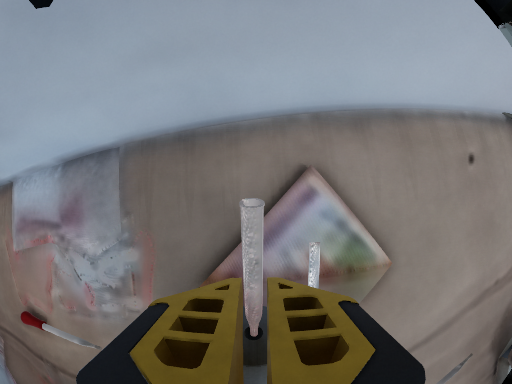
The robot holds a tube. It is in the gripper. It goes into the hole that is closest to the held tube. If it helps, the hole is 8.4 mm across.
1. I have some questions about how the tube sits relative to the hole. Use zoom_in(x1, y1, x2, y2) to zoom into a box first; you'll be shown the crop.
zoom_in(200, 270, 300, 370)
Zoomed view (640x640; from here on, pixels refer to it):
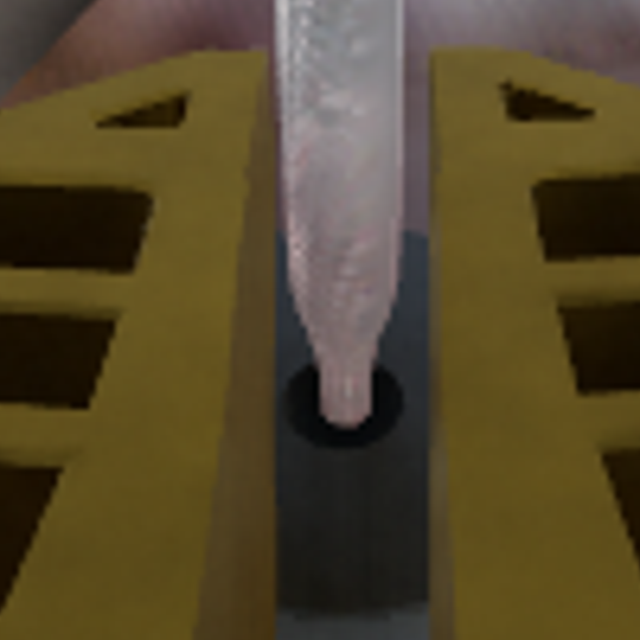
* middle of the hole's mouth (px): (343, 401)
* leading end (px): (346, 406)
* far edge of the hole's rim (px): (342, 355)
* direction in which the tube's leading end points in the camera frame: [0.00, 0.94, 0.35]
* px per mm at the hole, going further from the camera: 11.1
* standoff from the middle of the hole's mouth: 3 mm
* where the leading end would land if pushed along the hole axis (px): (346, 425)
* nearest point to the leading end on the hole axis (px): (342, 381)
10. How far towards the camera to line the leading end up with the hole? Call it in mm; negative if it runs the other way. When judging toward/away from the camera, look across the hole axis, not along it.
-2
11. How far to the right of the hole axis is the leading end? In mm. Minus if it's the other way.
0
